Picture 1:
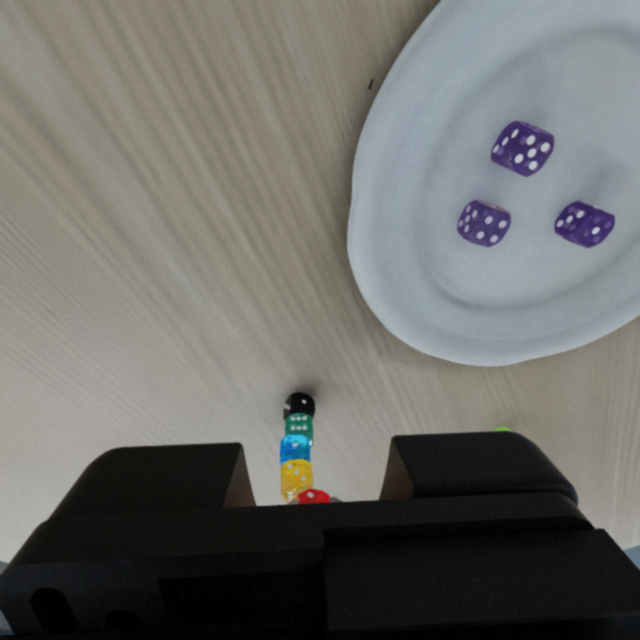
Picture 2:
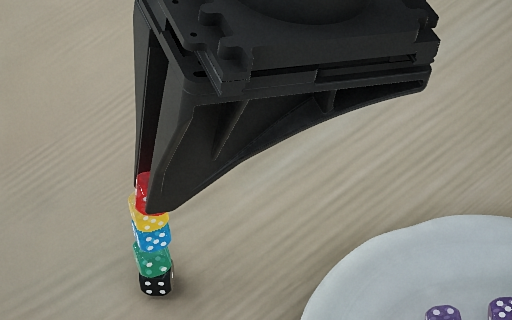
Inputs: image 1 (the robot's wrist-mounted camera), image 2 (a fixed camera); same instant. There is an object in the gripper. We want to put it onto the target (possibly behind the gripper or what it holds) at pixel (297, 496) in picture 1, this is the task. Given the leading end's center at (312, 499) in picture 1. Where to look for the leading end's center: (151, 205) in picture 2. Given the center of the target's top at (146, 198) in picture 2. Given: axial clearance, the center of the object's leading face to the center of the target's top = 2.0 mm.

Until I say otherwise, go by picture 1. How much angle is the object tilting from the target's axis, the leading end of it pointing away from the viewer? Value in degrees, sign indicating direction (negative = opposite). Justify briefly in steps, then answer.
If it were straight, the object would be seen about 62° from end-on
It's seen about 49° from end-on
Its rear end leans 62 - 49 = 13° toward the viewer, so its leading end points away from the viewer
=> 13
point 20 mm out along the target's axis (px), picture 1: (297, 547)
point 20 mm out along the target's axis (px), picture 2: (140, 165)
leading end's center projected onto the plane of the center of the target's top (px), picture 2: (151, 208)
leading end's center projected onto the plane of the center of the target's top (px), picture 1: (312, 495)
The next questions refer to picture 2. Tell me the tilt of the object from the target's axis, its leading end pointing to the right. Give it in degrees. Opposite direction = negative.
-12
